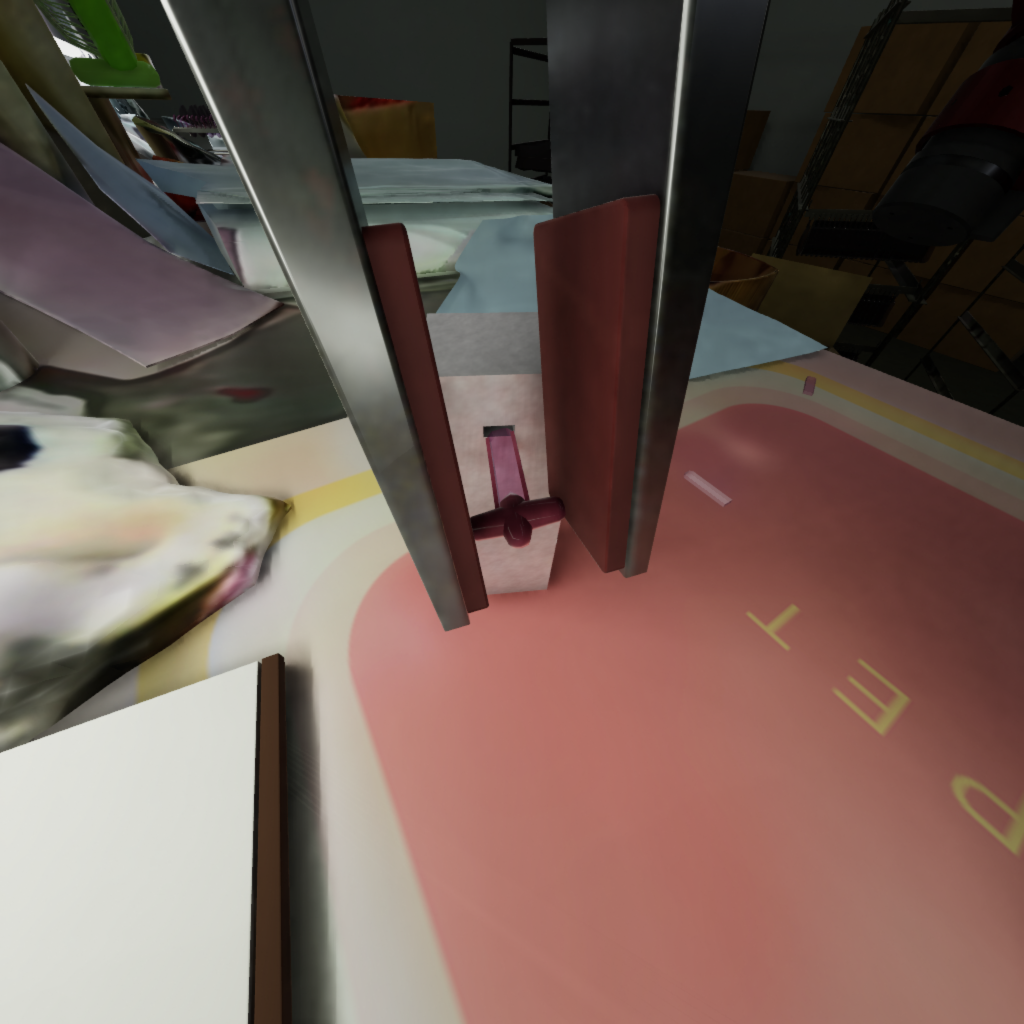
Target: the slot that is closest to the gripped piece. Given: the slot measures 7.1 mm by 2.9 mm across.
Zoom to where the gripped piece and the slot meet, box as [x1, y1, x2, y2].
[400, 410, 540, 550]
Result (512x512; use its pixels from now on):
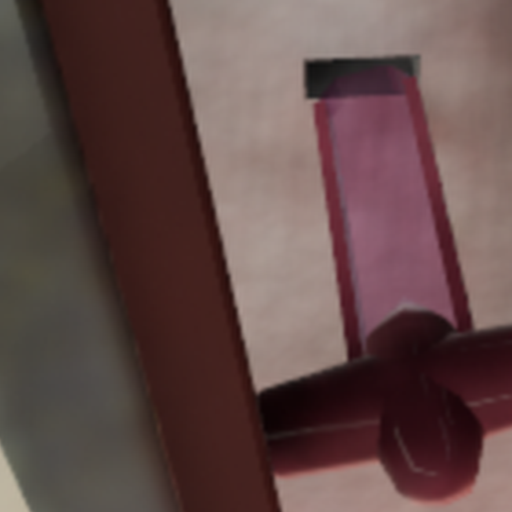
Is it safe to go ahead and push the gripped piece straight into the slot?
Not yet. Turn the gripped piece 14.1° clockwise, as seen from its back end. Then guide it straight in.
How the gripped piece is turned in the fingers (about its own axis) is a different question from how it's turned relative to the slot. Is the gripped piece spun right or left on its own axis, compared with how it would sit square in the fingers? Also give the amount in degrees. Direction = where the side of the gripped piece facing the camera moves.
left, 10.0°
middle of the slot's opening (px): (362, 77)
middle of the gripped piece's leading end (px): (364, 84)
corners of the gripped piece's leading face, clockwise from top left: (316, 83), (405, 59), (412, 85), (324, 108)
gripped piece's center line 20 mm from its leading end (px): (407, 317)
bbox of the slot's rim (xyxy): [303, 54, 420, 99]
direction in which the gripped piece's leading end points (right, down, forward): [-0.13, -0.74, 0.66]
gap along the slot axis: 1 mm
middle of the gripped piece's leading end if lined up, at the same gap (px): (363, 85)
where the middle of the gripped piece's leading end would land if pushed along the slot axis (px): (363, 76)
